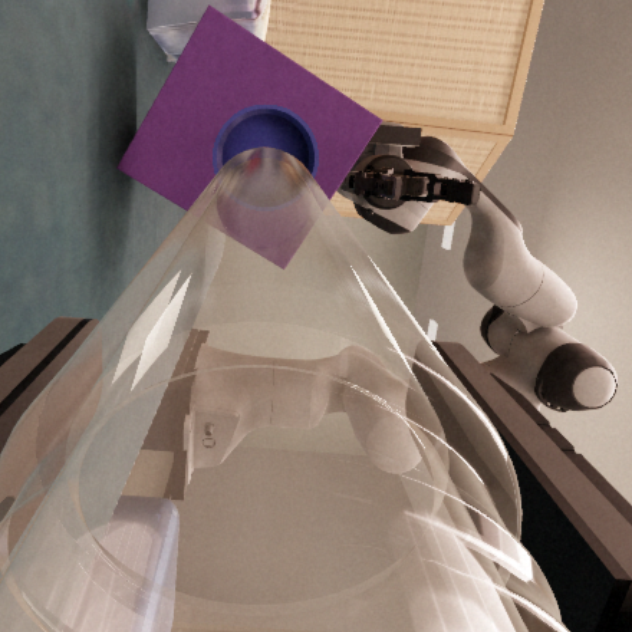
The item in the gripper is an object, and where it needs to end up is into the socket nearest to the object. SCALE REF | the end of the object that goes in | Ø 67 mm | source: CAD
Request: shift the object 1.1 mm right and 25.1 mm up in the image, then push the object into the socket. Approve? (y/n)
No. Tilt the object's back end 7.5° up in the image, pivoting on its leading end. Then make that move, and slide it straight in.
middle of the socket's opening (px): [265, 158]
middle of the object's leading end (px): [264, 197]
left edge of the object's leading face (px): [213, 197]
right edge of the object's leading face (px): [314, 197]
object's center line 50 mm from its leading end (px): [263, 223]
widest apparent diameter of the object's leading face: 101 px
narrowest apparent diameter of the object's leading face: 97 px

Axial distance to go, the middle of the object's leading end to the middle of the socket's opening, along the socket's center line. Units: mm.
Hard to tell from nearly end-on: roughly 12 to 35 mm. A look from the side would settle it.
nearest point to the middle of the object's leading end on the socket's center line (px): [265, 159]
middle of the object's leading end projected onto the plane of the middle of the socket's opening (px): [264, 194]
